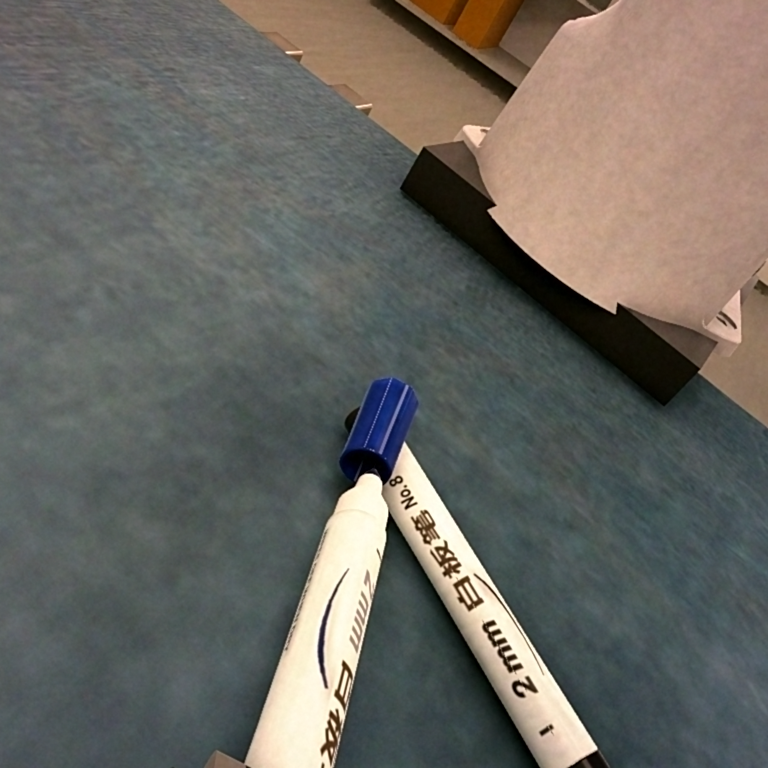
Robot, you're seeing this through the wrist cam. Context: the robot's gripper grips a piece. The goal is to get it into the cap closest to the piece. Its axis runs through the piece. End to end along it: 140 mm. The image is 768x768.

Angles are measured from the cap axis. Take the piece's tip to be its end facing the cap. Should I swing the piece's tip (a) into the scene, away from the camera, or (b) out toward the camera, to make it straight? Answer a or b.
b

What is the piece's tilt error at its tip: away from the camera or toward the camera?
The tip is off by 11° away from the camera.

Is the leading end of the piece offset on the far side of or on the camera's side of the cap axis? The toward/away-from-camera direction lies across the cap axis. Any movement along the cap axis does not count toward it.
Camera's side

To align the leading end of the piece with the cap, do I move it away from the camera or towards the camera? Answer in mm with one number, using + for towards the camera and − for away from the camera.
-2.9
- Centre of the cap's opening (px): (365, 468)
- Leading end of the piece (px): (373, 471)
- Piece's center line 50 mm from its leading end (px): (335, 604)
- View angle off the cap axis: 47°
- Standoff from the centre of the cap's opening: 2.5 mm
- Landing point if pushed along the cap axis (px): (376, 464)
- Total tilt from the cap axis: 12°
